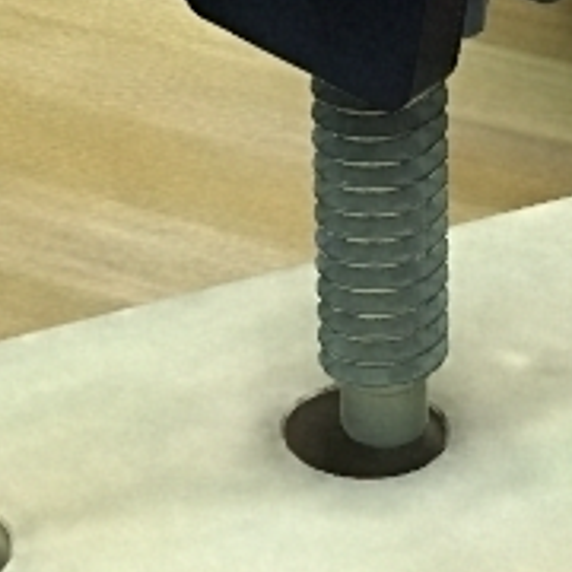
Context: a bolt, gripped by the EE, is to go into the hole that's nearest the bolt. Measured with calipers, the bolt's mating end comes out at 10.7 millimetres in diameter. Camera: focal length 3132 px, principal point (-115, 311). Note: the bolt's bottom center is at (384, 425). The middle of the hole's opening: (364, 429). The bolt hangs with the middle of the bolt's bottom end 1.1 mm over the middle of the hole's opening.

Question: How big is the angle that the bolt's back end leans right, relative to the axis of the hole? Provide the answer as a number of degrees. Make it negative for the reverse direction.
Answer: -2

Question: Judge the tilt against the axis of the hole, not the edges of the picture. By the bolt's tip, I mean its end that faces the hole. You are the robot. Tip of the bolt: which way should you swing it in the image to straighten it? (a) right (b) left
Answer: b
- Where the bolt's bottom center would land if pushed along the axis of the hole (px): (384, 436)
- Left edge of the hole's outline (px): (283, 426)

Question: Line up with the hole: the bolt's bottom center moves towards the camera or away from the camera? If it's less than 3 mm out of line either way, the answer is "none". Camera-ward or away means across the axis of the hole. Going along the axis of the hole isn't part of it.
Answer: none

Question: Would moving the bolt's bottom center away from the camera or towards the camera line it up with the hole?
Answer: Away
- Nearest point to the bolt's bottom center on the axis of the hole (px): (365, 419)
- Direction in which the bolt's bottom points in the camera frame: [0.10, 0.84, 0.54]
